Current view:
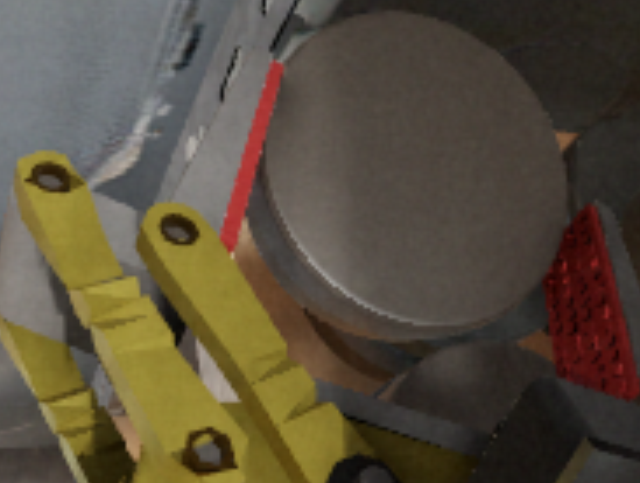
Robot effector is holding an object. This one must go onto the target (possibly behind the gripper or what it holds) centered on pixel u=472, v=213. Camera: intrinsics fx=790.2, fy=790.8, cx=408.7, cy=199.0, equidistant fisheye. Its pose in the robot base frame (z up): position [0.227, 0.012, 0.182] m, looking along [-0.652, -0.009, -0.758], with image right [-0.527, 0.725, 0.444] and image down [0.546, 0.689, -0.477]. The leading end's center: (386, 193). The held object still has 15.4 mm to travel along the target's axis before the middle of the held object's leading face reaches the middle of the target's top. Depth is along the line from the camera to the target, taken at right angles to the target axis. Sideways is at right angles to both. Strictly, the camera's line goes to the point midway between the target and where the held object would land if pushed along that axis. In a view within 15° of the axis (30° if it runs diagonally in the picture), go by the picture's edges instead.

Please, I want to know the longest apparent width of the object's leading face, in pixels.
297 px

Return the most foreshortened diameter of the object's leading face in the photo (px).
259 px

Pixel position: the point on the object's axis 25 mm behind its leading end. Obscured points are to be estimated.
(428, 159)

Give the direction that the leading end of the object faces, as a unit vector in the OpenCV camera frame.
[-0.41, 0.30, 0.86]

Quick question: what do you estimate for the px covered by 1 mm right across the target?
3.4

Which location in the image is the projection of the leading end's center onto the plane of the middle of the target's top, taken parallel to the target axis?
(362, 221)

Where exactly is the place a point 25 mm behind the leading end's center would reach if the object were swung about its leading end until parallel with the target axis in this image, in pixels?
(432, 141)

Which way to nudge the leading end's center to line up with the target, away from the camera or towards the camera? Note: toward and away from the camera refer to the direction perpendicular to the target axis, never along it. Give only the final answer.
away

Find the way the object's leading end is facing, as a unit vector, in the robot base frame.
[-0.18, -0.09, -0.98]

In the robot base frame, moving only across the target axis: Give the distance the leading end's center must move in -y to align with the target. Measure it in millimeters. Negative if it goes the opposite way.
-21.3

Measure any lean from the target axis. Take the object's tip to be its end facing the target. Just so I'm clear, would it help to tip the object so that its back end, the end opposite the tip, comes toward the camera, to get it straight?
No

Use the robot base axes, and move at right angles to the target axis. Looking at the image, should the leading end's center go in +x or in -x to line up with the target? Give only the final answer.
-x

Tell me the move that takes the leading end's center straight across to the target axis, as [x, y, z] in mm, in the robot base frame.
[-29.9, 21.3, 0.0]

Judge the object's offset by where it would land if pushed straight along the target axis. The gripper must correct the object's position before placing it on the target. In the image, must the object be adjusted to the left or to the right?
To the right

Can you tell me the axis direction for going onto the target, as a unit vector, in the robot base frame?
[0.00, 0.00, -1.00]
